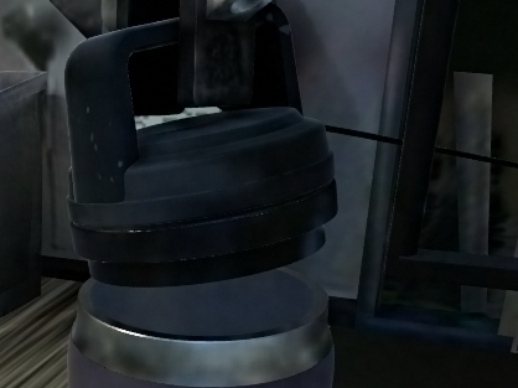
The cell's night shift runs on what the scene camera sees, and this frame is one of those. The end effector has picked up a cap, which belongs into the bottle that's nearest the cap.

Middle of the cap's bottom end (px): [202, 254]
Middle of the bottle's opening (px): [198, 292]
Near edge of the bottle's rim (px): [195, 336]
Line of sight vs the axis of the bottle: 69°
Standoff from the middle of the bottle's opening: 16.3 mm
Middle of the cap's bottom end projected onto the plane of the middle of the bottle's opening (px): [199, 302]
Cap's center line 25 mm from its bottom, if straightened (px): [206, 173]

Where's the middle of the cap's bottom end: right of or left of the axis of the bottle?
Right

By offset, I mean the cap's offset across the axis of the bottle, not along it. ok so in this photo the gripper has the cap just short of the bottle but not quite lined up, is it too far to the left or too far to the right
too far to the right

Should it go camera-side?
No.

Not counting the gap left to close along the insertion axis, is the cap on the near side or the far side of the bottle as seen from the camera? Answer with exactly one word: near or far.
near

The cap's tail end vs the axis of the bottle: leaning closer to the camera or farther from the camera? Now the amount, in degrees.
5° farther

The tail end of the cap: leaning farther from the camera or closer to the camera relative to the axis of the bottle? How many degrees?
5° farther
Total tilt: 10°
